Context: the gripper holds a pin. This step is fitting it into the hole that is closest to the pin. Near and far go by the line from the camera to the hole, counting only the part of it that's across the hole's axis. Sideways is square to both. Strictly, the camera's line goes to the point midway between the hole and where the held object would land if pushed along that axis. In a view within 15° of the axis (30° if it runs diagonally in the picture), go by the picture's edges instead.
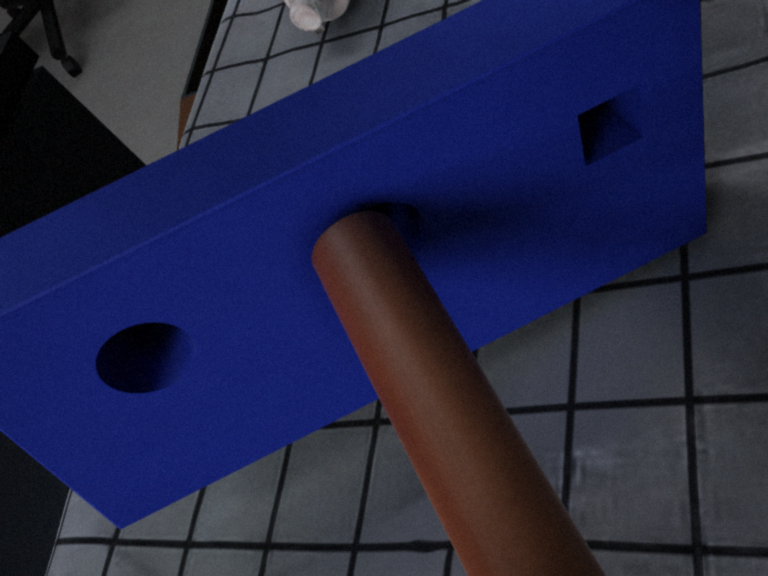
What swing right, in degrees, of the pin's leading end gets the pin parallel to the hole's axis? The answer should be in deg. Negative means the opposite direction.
1
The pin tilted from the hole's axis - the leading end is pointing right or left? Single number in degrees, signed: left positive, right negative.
1
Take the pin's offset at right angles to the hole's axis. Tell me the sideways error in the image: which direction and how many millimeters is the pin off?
Left, 7.5 mm
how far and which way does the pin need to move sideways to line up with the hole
7.5 mm right
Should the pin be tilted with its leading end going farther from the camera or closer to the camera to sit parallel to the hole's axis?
farther
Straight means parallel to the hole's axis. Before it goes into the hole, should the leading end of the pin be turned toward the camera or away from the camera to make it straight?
away
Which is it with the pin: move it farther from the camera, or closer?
Move it farther from the camera, 7.6 mm.
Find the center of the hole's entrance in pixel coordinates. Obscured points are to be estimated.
(381, 241)
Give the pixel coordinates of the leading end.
(352, 243)
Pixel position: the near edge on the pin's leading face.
(337, 217)
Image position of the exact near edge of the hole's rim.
(364, 209)
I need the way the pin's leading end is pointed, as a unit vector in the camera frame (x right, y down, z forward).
[-0.40, -0.71, 0.58]
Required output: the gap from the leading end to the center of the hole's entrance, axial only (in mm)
3.0
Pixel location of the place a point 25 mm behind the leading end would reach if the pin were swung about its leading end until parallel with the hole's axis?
(383, 300)
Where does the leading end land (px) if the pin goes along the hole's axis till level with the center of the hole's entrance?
(349, 237)
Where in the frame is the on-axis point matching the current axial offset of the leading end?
(384, 248)
